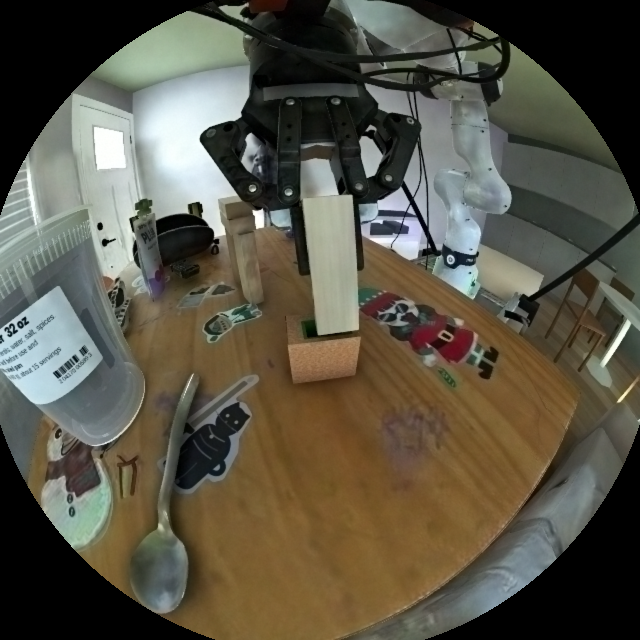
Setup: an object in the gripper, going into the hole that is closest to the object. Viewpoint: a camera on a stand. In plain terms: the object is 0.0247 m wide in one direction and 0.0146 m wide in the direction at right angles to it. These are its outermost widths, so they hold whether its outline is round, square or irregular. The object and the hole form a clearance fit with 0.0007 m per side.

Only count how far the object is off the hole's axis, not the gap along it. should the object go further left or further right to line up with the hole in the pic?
further left
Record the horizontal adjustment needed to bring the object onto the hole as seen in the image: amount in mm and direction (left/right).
6.5 mm left
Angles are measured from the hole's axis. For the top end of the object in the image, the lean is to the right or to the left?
left
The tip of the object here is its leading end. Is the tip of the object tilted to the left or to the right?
The tip is tilted to the right.
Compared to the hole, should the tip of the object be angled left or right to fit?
Left.
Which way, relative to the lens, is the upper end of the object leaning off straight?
Away from the lens
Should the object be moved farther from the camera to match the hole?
Yes
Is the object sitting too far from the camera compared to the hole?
No
